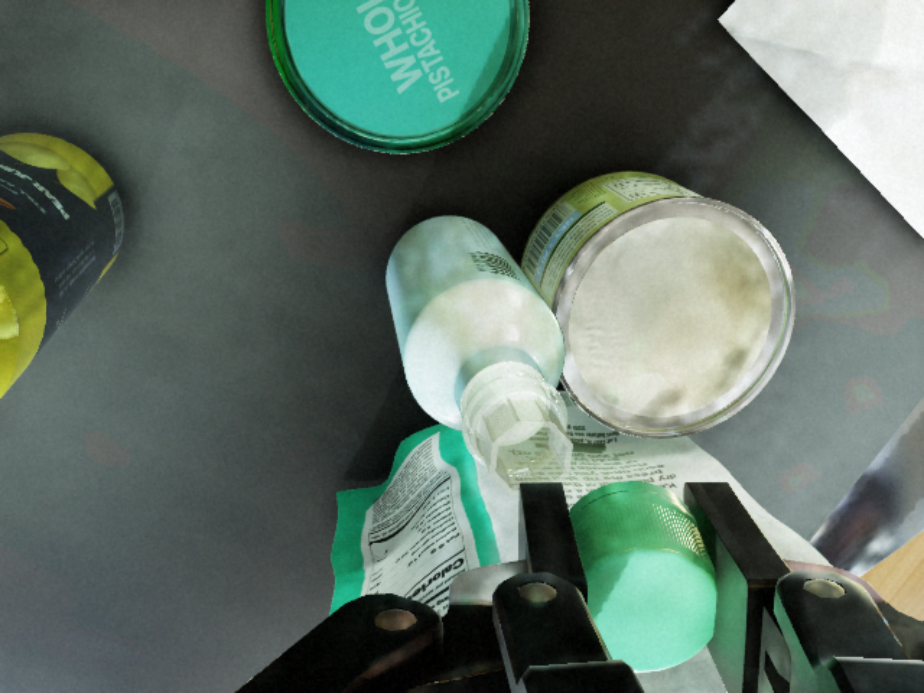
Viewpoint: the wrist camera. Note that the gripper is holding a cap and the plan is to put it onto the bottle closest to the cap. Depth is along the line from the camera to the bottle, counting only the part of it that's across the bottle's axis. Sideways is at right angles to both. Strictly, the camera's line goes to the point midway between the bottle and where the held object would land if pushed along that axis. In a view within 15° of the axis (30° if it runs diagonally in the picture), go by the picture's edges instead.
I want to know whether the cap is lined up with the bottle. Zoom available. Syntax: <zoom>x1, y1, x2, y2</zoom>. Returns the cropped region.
<zoom>320, 220, 710, 610</zoom>
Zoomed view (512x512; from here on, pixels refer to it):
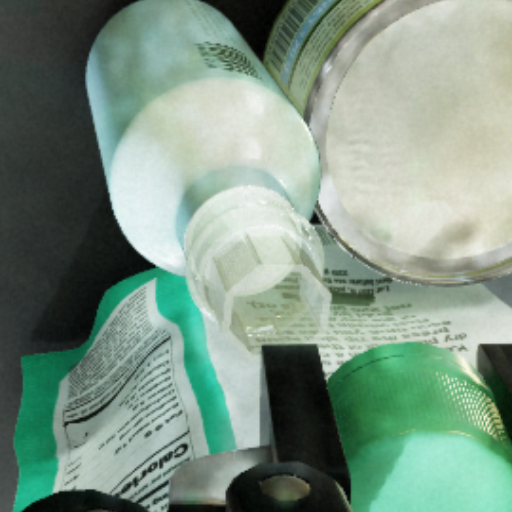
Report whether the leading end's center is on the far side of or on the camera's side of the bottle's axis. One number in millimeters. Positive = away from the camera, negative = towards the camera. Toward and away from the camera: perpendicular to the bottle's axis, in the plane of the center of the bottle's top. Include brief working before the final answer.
Leading end at [402, 421], bottle at [276, 314]
Gap along the axis ≈ 52.8 mm
Pushed straight on, it lands at [311, 261]
Its miss has a component of 31.6 px towards the camera
Scale that way ≈ 5.1 px/mm
Offset = 31.6 / 5.1 = 6.2 mm
So: -6.2
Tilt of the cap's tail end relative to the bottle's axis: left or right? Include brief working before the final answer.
Leading end at [402, 421]
10 mm back along its center line: [414, 466]
If it were straight, that would be at [426, 463]
The difference has a component of 11.5 px left
At about 7.97 px/mm, that's 11.5 / 7.97 = 1.4 mm
Its tail end leans asin(1.4 / 10) = 8° that way, so its leading end points right
So: left
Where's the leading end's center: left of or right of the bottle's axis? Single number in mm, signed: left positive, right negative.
-9.6
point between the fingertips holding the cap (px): [397, 412]
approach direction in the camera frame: [-0.13, -0.33, 0.93]
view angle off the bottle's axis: 29°
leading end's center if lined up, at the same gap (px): [355, 487]
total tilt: 9°
